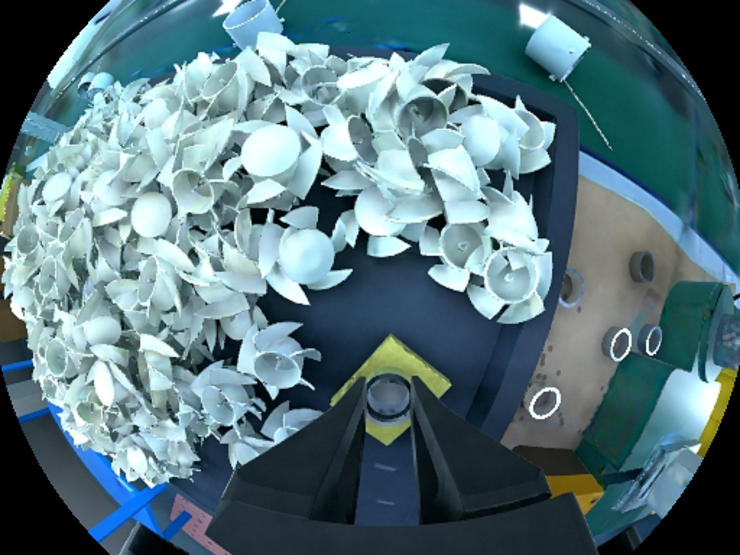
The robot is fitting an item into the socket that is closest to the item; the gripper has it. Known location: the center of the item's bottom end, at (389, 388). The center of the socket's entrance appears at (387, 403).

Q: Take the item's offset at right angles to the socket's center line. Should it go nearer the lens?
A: No
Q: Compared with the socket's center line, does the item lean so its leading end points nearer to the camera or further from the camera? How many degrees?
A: further, 3.5°
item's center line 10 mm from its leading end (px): (388, 396)
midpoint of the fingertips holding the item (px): (388, 386)
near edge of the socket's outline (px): (390, 382)
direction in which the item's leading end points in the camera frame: [0.10, 0.05, 0.99]
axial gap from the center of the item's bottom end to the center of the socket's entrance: 6 mm
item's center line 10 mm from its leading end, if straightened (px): (387, 397)
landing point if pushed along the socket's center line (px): (389, 383)
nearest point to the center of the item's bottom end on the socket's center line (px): (387, 408)
